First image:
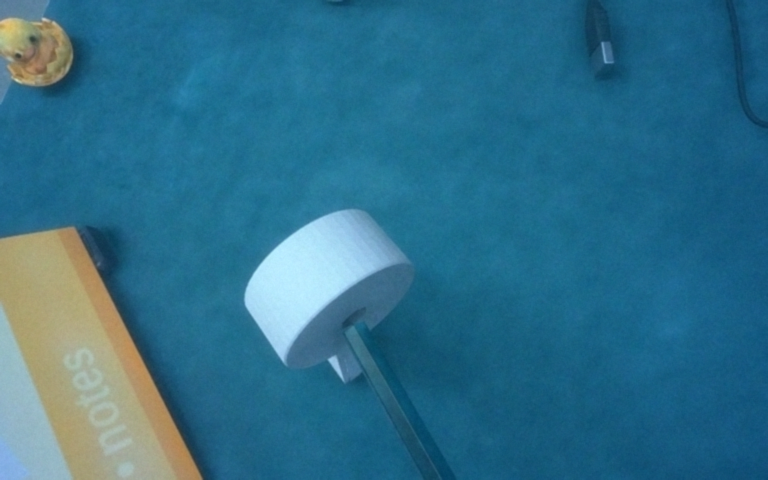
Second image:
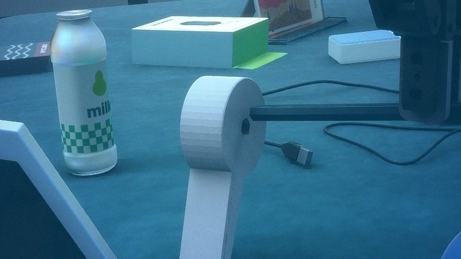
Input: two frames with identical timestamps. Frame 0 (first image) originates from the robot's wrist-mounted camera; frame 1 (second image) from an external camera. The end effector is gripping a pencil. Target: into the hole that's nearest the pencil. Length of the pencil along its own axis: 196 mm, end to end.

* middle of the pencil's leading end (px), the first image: (353, 329)
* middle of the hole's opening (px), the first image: (354, 317)
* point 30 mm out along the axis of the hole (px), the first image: (411, 392)
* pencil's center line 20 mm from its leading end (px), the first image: (386, 386)
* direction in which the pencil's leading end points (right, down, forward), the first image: [-0.50, -0.75, 0.44]
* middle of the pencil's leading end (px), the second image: (253, 112)
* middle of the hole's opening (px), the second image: (245, 127)
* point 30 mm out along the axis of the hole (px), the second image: (299, 131)
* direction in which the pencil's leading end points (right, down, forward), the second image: [-0.83, 0.00, 0.56]
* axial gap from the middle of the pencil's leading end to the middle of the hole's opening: 5.2 mm
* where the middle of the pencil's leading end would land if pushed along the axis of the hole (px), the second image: (244, 112)
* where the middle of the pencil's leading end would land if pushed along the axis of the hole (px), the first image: (343, 316)
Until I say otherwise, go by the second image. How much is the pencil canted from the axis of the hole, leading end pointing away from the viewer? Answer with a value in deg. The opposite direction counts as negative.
7
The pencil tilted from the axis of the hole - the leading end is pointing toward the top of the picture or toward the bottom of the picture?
down
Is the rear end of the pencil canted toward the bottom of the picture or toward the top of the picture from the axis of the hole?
up
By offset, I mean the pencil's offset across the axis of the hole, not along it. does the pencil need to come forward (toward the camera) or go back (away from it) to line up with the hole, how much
back, 2.5 mm
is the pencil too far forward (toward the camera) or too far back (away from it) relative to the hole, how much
too far forward, 2.5 mm
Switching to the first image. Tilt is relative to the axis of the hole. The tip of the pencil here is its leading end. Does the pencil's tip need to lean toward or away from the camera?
It needs to lean toward the camera.
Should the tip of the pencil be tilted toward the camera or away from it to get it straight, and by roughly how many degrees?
Toward the camera, 3°
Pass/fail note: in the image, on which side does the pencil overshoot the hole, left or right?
Left
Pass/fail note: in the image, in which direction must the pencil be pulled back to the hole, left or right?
Right
